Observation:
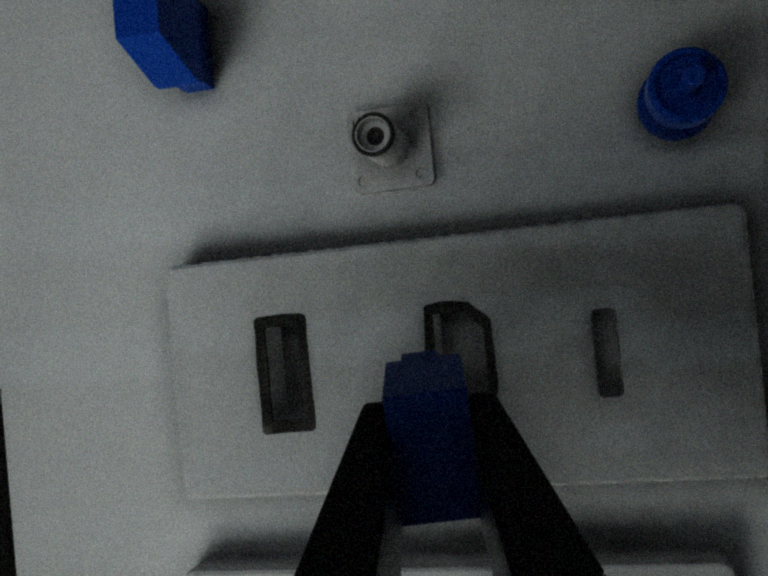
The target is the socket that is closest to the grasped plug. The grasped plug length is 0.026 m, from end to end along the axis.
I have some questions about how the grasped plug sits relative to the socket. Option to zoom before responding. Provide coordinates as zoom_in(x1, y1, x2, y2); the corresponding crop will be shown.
zoom_in(290, 240, 580, 530)
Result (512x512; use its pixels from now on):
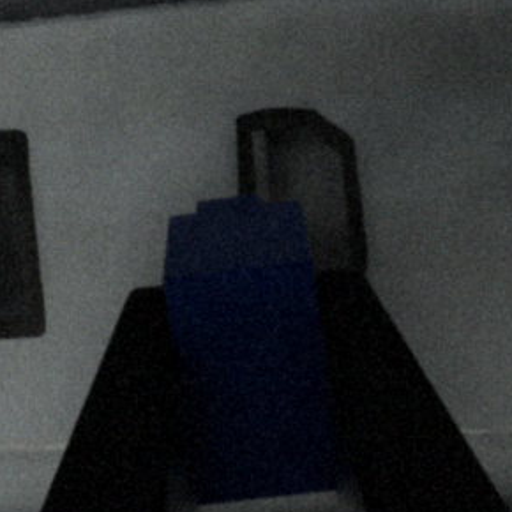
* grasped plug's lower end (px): (247, 272)
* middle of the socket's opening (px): (299, 209)
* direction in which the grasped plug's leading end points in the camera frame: [0.04, -0.23, 0.97]
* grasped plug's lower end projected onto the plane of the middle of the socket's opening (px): (266, 256)
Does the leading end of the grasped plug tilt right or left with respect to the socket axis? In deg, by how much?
left, 10°
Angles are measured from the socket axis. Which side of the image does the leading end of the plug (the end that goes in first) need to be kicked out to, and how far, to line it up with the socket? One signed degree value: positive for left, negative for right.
-10°
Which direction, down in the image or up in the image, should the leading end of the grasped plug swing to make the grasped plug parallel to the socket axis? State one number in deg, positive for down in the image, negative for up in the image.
13
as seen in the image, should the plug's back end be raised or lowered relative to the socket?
it should be raised.
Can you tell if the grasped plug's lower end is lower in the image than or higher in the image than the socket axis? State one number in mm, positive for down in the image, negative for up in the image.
5.4
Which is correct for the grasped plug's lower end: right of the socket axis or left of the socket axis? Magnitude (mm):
left, 3.7 mm
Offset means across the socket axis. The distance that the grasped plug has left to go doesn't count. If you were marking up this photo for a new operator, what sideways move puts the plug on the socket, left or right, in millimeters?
Right, 3.7 mm
